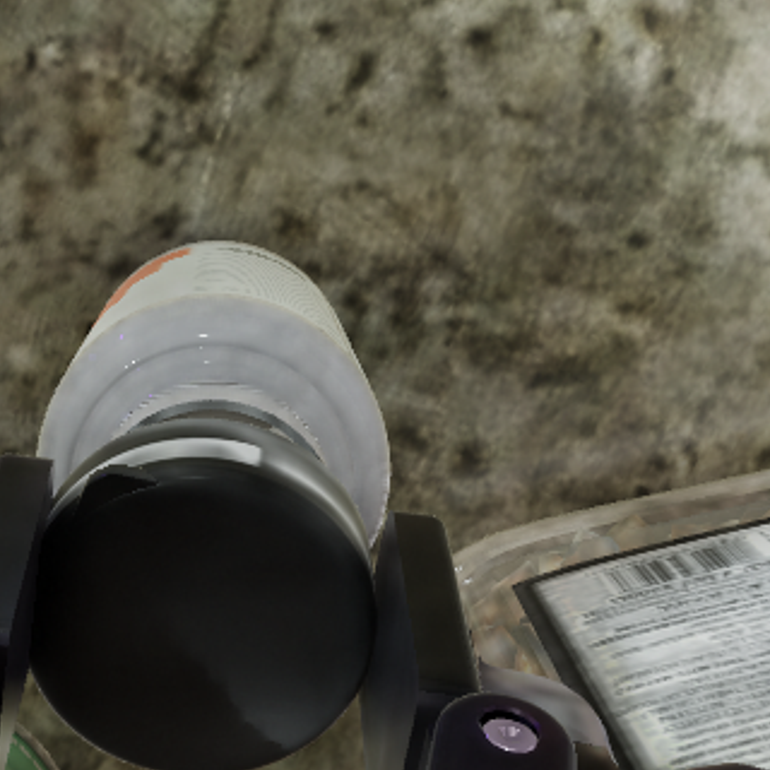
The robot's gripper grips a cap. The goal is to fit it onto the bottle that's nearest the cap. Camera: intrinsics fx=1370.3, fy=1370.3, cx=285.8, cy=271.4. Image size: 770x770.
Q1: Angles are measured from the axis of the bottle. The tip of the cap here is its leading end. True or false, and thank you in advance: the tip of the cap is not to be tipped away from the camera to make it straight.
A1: False
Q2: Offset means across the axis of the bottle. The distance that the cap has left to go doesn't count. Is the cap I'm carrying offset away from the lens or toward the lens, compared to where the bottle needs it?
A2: It's offset away from the lens.
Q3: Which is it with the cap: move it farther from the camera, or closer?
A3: Move it closer to the camera, 3.5 mm.
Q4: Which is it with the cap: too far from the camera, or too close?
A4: Too far from the camera, 3.5 mm.
